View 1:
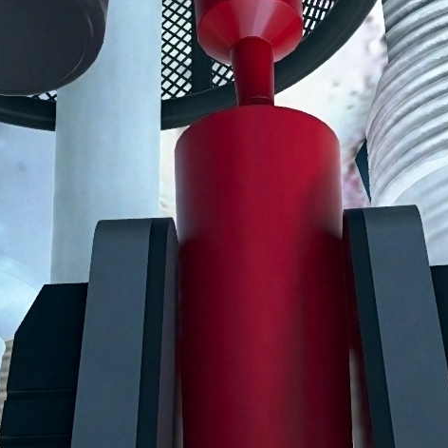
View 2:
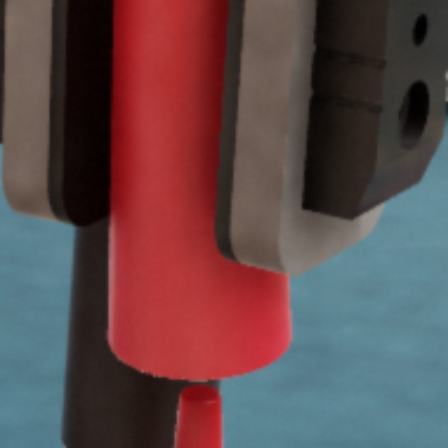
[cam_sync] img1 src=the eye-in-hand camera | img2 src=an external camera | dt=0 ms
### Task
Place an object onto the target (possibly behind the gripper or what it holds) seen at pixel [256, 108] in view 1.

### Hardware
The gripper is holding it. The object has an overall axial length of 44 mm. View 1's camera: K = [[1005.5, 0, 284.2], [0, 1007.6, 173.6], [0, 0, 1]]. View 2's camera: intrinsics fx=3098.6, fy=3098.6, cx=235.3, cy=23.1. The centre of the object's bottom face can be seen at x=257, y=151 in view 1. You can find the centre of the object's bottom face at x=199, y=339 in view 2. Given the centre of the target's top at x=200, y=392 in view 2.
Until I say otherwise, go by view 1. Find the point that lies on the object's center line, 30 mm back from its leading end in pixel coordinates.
x=267, y=430

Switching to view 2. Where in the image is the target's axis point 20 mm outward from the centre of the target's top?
x=202, y=199

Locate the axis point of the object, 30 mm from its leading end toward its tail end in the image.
x=195, y=47

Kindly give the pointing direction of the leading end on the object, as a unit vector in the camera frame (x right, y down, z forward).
[0.01, 0.94, 0.35]

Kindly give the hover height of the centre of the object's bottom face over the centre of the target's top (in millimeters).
6 mm

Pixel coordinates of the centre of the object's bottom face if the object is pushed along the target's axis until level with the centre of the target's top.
x=199, y=393

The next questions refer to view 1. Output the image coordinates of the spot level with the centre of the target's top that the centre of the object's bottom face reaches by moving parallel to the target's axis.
x=255, y=109

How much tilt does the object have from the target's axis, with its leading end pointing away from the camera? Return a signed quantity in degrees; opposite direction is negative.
-3

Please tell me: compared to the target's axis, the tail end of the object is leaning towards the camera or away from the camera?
Away

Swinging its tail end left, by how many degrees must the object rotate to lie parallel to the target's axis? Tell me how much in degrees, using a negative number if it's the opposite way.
0

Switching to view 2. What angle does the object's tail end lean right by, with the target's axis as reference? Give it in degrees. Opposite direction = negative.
-1
